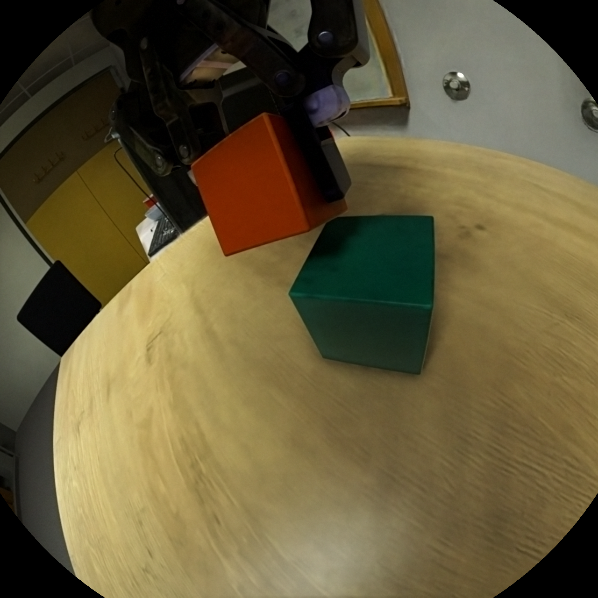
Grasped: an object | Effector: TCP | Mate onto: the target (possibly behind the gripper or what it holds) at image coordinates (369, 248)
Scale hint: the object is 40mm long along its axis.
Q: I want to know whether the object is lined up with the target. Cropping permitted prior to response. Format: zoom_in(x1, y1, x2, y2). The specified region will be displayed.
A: zoom_in(180, 30, 550, 400)
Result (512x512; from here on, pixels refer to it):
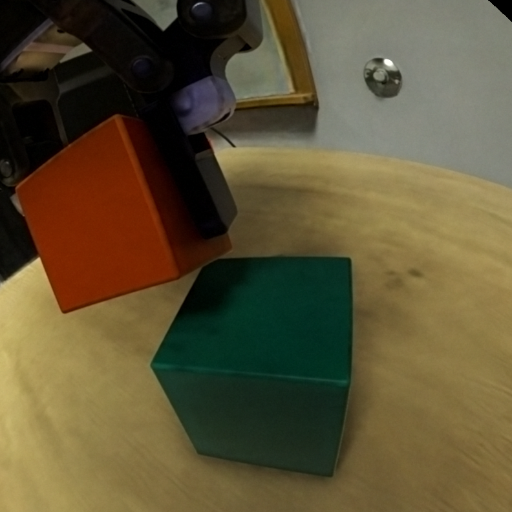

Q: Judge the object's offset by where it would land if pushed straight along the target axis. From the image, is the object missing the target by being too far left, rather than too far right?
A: Yes

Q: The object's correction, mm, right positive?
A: 27.2 mm

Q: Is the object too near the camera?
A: No

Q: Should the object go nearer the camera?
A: Yes

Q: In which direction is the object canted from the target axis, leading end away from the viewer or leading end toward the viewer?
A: toward

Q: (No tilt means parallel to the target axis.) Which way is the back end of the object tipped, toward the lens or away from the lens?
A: Away from the lens

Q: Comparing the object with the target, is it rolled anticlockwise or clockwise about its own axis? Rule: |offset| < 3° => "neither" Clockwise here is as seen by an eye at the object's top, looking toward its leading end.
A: neither

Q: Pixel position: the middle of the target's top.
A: [261, 302]

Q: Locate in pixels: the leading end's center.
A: [151, 279]

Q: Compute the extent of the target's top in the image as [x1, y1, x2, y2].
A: [146, 255, 351, 384]

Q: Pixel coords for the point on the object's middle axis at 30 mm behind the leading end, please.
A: [116, 182]

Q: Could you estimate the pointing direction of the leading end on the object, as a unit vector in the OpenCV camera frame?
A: [0.33, 0.88, 0.34]

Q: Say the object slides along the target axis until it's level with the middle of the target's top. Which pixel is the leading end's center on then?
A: [164, 307]
